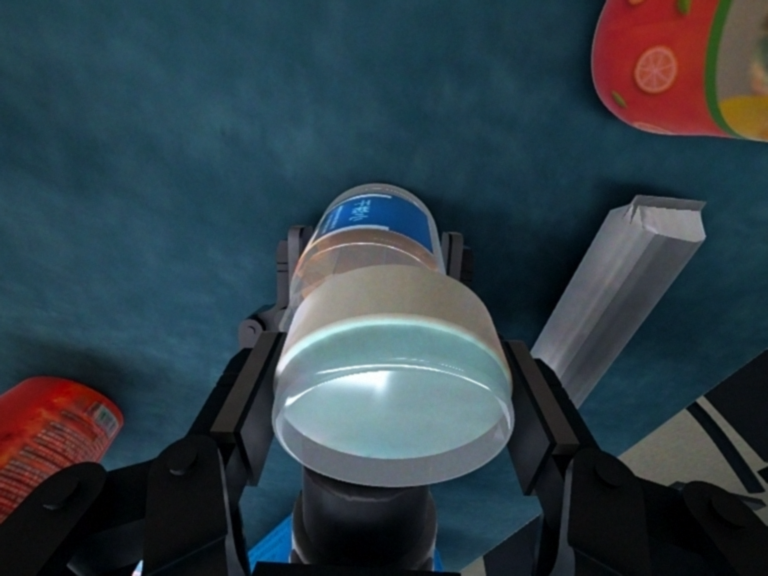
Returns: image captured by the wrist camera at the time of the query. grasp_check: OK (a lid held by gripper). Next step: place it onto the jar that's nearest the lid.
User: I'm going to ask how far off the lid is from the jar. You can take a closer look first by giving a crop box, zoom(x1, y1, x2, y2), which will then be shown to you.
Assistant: zoom(150, 70, 610, 530)
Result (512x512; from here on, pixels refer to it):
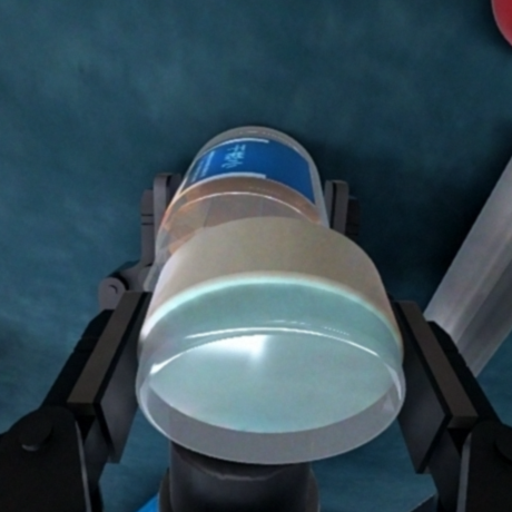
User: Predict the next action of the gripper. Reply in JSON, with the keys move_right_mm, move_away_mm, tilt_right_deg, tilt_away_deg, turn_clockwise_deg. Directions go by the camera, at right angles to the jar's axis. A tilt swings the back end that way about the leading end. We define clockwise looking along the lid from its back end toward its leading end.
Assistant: {"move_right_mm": -9.2, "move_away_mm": 3.5, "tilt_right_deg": -2, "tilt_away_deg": -3, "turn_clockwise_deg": 0}
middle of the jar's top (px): (239, 304)
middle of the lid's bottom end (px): (268, 308)
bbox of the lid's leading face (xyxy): [156, 215, 381, 371]
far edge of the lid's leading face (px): (261, 371)
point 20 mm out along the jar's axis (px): (233, 356)
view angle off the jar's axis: 45°
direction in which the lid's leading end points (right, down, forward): [0.01, -0.61, 0.79]
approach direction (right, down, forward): [0.04, -0.57, 0.82]
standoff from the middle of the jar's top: 4.1 mm
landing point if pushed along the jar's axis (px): (269, 298)
